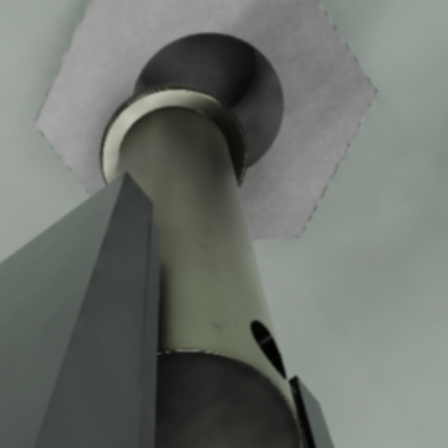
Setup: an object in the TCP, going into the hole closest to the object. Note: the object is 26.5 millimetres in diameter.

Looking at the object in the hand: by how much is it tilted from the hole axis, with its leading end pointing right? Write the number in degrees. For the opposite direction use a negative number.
0
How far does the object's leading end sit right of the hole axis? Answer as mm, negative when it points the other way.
-7.1
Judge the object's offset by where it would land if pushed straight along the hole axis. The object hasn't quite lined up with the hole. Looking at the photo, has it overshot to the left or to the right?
It has overshot to the left.
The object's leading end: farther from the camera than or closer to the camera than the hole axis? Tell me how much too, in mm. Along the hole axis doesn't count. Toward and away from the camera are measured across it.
7.3 mm farther
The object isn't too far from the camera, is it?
Yes, it is.
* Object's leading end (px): (174, 151)
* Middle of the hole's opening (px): (208, 108)
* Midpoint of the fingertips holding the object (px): (165, 342)
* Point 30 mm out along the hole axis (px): (223, 173)
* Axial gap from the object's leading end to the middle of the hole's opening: 0.5 mm
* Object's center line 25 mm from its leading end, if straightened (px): (176, 215)
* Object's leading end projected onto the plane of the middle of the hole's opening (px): (174, 150)
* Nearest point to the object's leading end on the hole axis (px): (208, 108)
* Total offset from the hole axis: 10.2 mm
